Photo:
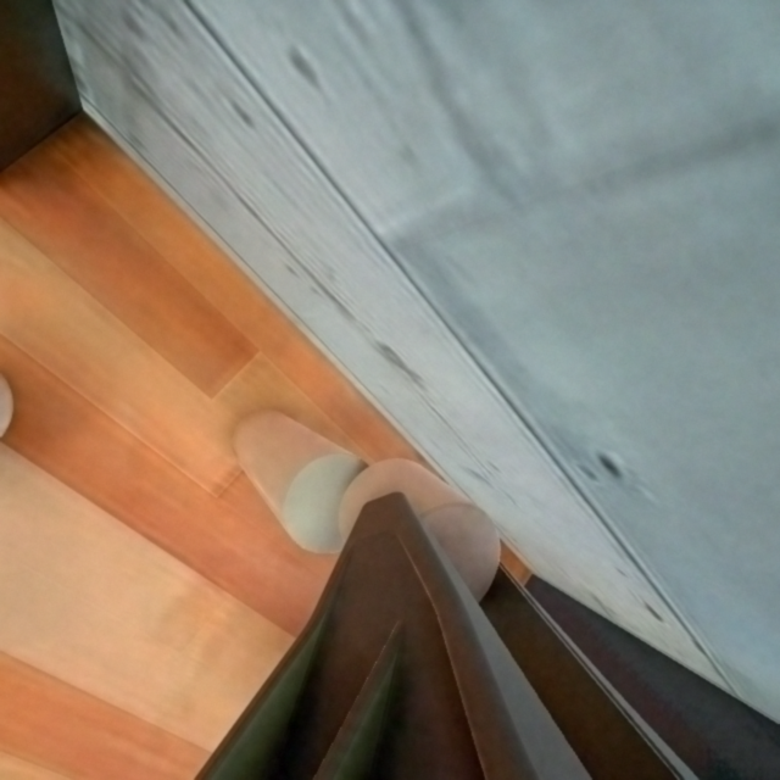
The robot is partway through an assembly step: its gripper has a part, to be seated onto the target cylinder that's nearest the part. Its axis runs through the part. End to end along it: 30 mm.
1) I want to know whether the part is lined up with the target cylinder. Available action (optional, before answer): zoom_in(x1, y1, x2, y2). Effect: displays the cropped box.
zoom_in(220, 370, 460, 610)
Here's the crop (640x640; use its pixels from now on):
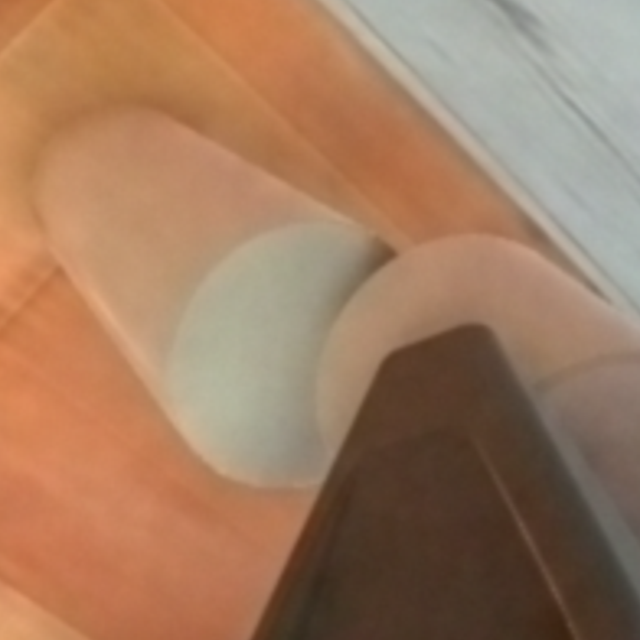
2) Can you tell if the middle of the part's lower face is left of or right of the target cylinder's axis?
Right
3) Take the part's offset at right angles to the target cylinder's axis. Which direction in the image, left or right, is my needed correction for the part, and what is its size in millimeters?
Left, 10.2 mm
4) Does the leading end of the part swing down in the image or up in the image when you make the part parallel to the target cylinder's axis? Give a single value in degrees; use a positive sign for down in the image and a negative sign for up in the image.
5
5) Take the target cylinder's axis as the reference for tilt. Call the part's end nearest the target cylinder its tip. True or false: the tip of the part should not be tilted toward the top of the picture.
True
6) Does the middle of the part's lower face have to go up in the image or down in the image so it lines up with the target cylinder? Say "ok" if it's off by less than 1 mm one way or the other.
Down
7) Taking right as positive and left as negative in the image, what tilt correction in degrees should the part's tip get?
-4°
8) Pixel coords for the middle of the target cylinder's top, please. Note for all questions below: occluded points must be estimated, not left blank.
(304, 355)
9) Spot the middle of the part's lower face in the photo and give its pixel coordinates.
(454, 372)
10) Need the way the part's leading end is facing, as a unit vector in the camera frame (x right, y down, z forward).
[-0.39, -0.18, 0.90]
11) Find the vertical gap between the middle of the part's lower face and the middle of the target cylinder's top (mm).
15.1
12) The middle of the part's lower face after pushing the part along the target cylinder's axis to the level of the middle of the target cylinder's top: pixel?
(392, 328)
